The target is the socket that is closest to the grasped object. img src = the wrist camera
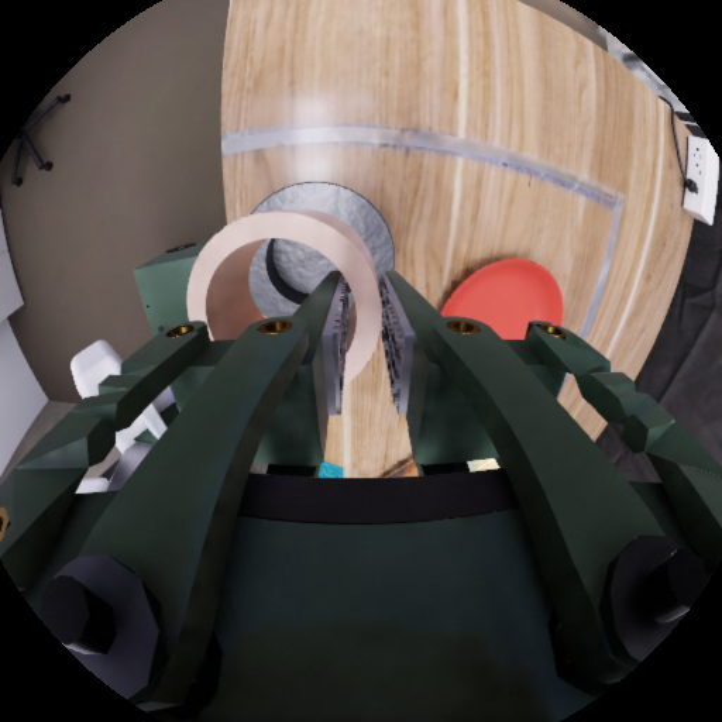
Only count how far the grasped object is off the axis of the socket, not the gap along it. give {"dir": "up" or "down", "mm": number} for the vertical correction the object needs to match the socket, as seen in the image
{"dir": "down", "mm": 12.6}
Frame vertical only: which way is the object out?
Toward the top
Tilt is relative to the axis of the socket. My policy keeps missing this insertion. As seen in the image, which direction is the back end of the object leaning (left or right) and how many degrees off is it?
Left, 4 degrees
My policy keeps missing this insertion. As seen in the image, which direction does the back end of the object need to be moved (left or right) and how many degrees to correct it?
Right, 4 degrees
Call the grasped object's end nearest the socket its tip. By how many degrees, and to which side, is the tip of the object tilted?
4° to the right
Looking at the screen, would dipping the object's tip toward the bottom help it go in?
No
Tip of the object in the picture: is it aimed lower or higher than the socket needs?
lower
